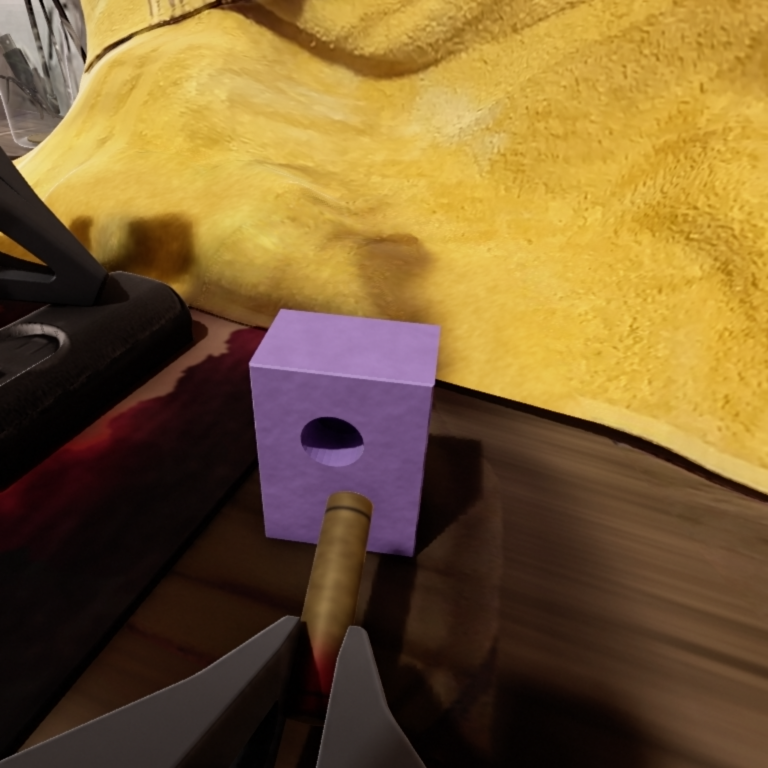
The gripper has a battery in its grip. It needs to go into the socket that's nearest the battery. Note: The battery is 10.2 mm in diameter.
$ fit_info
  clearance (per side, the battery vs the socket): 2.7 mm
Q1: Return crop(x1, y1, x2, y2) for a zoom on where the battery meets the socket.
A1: crop(190, 310, 560, 680)
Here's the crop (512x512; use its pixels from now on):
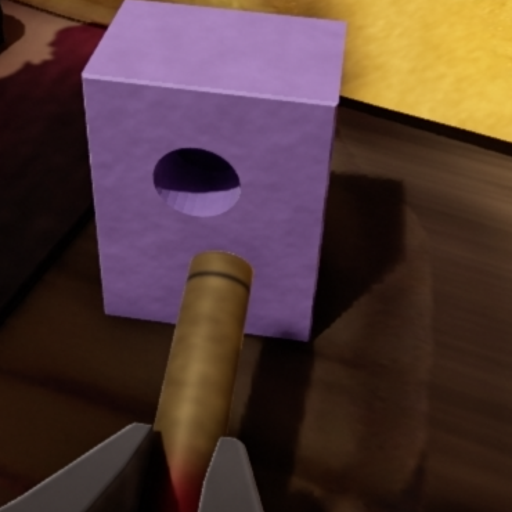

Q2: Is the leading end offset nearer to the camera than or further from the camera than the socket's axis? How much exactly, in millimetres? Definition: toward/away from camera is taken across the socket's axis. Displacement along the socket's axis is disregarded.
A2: 0.3 mm further

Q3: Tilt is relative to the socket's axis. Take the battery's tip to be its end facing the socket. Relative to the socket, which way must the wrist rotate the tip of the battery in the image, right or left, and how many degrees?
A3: Right, 3 degrees

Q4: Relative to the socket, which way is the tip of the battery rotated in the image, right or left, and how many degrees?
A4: Left, 3 degrees

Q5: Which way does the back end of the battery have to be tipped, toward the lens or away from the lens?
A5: Toward the lens

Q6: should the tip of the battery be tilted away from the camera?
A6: yes

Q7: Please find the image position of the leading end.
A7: [223, 259]

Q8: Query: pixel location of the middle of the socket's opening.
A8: [196, 183]

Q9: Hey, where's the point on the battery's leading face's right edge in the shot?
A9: [254, 265]

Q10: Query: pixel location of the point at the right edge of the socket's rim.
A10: [239, 194]

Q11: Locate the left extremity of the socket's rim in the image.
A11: [153, 171]

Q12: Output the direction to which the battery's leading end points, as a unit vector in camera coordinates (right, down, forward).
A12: [0.13, -0.76, 0.64]

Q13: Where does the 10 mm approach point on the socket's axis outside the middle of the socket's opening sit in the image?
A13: [184, 222]

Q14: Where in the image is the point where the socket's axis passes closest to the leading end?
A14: [177, 245]

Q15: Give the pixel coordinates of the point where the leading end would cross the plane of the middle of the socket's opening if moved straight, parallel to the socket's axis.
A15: [238, 196]

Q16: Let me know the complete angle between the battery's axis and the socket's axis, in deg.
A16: 15
